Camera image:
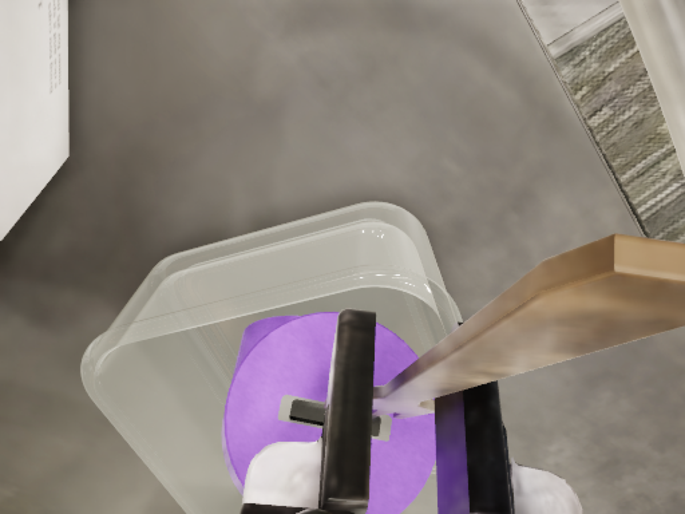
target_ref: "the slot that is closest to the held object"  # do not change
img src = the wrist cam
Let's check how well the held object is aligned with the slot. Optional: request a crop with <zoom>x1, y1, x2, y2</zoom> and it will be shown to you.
<zoom>240, 224, 530, 514</zoom>
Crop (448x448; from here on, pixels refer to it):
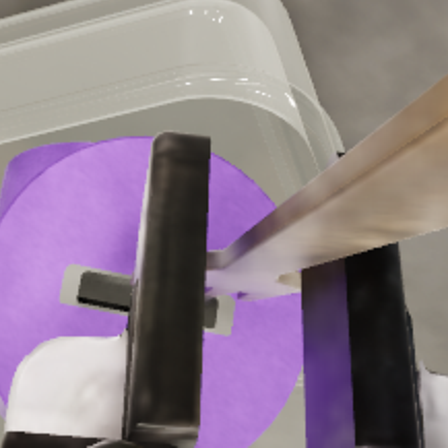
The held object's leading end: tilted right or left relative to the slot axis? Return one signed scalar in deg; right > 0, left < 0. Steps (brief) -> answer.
Leading end at [191, 286]
50 mm back along its center line: [234, 267]
If it were straight, that would be at [261, 245]
The difference has a component of 27.3 px left
At about 6.26 px/mm, that's 27.3 / 6.26 = 4.4 mm
Its back end leans asin(4.4 / 50) = 5° that way, so its leading end points right
Final answer: 5
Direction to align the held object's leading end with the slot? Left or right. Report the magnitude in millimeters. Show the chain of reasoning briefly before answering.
Leading end at [191, 286], slot at [148, 299]
Gap along the axis ≈ 4.6 mm
Pushed straight in, it lands at [186, 289]
Its miss has a component of 38.2 px right
Scale that way ≈ 4.82 px/mm
Offset = 38.2 / 4.82 = 7.9 mm
Final answer: 7.9 mm left
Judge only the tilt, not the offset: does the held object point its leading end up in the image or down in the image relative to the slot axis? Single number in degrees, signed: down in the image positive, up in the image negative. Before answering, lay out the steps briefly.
Leading end at [191, 286]
50 mm back along its center line: [234, 267]
If it were straight, that would be at [261, 245]
The difference has a component of 22.4 px down in the image
At about 6.53 px/mm, that's 22.4 / 6.53 = 3.4 mm
Its back end leans asin(3.4 / 50) = 4° that way, so its leading end points up in the image
Final answer: -4
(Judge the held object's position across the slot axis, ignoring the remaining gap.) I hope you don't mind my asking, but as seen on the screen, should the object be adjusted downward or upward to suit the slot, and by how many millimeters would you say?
Downward, 2.3 mm
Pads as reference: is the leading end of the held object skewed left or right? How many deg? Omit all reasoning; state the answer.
1 degree left
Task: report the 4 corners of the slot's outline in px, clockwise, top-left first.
[82, 269], [219, 297], [214, 329], [76, 302]
